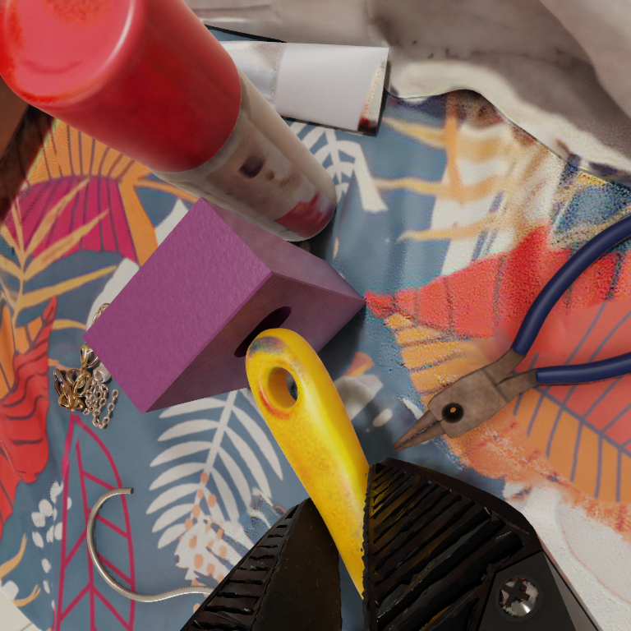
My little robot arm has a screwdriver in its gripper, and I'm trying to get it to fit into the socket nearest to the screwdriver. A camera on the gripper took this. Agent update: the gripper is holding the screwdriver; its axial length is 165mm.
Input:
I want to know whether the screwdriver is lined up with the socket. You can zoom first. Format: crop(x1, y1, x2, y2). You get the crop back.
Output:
crop(130, 240, 480, 590)
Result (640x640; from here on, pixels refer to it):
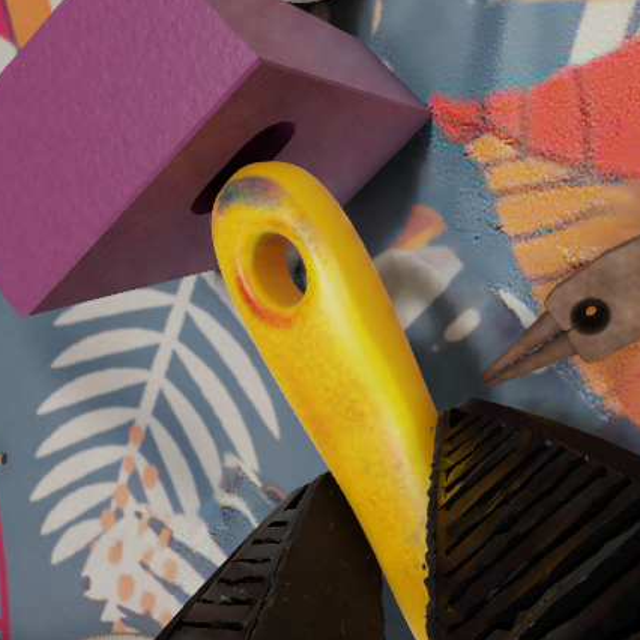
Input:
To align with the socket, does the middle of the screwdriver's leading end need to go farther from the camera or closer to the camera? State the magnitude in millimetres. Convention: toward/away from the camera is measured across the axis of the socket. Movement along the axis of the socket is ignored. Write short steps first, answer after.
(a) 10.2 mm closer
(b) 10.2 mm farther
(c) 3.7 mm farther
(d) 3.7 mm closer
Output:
Leading end at x=245, y=166, socket at x=244, y=168
Gap along the axis ≈ 2.8 mm
Pushed straight in, it lands at x=232, y=152
Its miss has a component of 20.0 px closer to the camera
Scale that way ≈ 1.96 px/mm
Offset = 20.0 / 1.96 = 10.2 mm
Answer: b
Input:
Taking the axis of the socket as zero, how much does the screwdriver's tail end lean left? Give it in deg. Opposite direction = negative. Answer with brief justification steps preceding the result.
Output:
Leading end at x=245, y=166
30 mm back along its center line: x=342, y=359
If it were straight, that would be at x=388, y=326
The difference has a component of 57.0 px left
At about 7.55 px/mm, that's 57.0 / 7.55 = 7.5 mm
Its tail end leans asin(7.5 / 30) = 14° that way, so its leading end points right
Answer: 14
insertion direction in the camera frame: [-0.67, -0.71, 0.23]
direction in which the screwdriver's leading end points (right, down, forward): [-0.46, -0.85, 0.26]
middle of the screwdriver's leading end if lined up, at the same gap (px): x=256, y=181
